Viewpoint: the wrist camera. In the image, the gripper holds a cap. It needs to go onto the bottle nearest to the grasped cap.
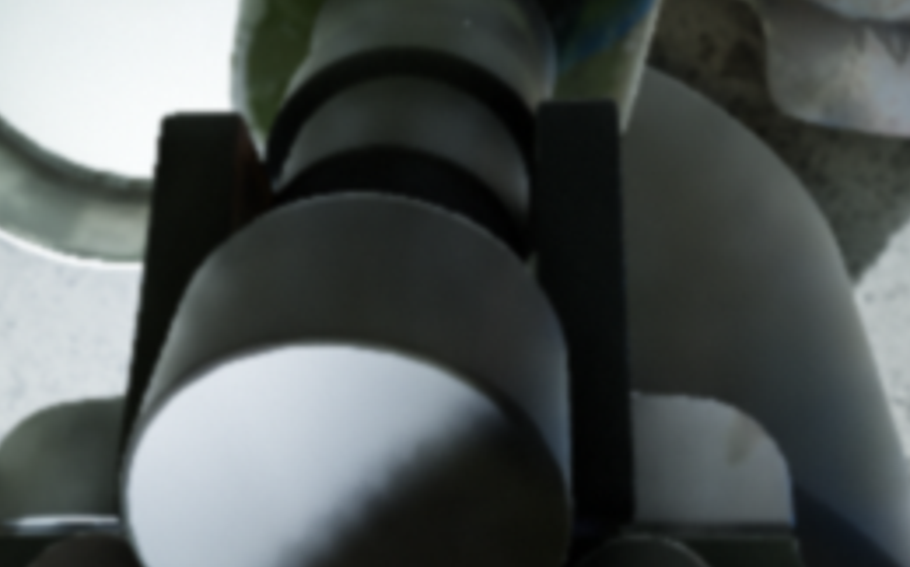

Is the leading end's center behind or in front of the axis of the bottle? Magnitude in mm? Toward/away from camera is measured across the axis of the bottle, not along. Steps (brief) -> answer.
Leading end at [371, 352], bottle at [389, 270]
Gap along the axis ≈ 19.7 mm
Pushed straight on, it lands at [396, 237]
Its miss has a component of 33.8 px toward the viewer
Scale that way ≈ 9.73 px/mm
Offset = 33.8 / 9.73 = 3.5 mm
So: In front, 3.5 mm

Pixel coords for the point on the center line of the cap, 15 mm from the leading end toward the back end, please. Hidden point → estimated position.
[349, 483]

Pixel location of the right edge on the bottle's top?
[523, 298]

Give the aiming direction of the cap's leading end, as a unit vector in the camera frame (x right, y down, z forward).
[0.07, -0.49, 0.87]

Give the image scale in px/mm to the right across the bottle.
11.0

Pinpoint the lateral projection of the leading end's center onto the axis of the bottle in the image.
[364, 389]

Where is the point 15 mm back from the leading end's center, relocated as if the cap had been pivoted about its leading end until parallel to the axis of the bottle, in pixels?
[347, 469]
